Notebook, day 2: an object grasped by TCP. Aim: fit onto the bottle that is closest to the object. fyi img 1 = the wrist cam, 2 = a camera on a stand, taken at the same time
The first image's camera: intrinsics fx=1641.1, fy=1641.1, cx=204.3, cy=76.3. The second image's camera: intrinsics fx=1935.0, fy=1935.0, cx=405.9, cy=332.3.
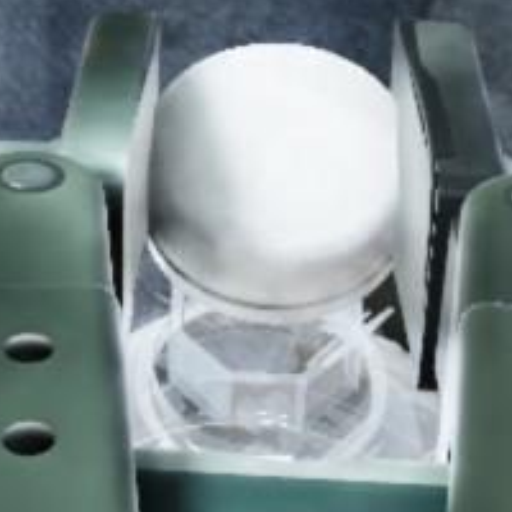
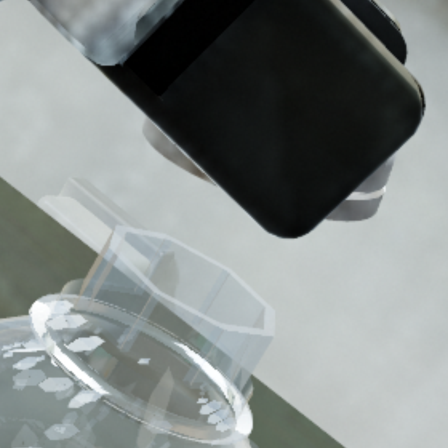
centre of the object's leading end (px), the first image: [274, 209]
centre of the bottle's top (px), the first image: [266, 307]
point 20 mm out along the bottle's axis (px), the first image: [274, 178]
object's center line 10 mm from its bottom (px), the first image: [277, 152]
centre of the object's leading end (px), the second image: [260, 169]
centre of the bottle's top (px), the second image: [194, 280]
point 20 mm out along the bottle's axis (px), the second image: [280, 136]
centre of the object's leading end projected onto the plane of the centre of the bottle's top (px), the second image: [194, 280]
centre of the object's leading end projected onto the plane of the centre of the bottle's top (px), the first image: [268, 307]

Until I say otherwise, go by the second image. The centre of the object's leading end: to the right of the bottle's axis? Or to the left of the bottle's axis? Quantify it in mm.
0 mm

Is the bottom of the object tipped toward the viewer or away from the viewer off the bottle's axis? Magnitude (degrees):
1° away

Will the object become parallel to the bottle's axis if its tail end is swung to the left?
no

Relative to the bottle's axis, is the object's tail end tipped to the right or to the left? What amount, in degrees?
11° left
